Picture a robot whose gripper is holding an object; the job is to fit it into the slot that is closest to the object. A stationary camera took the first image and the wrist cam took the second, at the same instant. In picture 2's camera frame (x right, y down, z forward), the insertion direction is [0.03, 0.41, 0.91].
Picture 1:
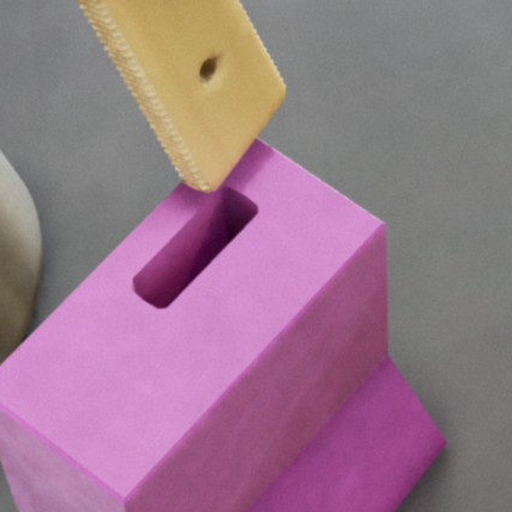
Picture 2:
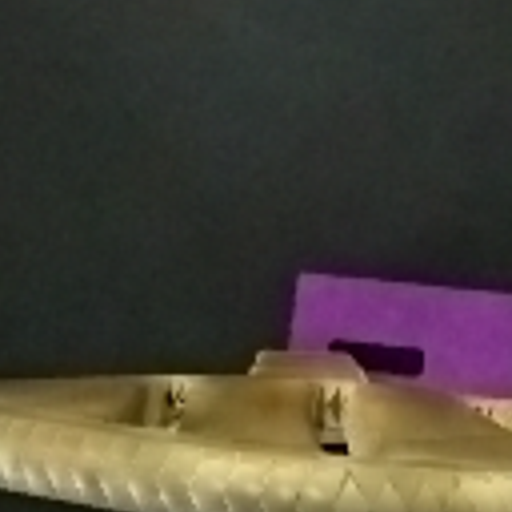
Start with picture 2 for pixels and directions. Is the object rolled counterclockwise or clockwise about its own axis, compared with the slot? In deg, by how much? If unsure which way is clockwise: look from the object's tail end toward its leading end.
counterclockwise, 5 degrees
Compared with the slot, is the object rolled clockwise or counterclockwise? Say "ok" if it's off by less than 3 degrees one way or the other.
counterclockwise
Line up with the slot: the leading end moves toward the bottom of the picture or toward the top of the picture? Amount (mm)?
up, 2.5 mm
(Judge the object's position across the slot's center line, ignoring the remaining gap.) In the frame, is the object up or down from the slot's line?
It's down from the line in the frame.
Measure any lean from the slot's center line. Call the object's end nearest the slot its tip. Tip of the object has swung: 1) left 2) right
1
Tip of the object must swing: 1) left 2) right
2
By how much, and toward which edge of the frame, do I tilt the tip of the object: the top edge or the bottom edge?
16° toward the bottom edge
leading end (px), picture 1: (240, 142)
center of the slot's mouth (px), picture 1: (194, 247)
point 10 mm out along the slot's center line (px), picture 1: (189, 214)
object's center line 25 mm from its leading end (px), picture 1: (187, 49)
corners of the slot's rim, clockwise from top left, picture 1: (226, 182), (263, 207), (161, 313), (124, 286)
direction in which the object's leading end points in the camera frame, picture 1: [0.35, 0.53, 0.77]
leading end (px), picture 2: (304, 363)
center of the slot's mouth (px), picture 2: (375, 359)
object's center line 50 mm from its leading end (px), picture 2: (308, 367)
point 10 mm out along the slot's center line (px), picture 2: (374, 348)
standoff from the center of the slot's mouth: 5.6 mm
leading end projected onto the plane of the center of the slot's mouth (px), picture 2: (305, 369)
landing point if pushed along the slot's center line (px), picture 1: (242, 161)
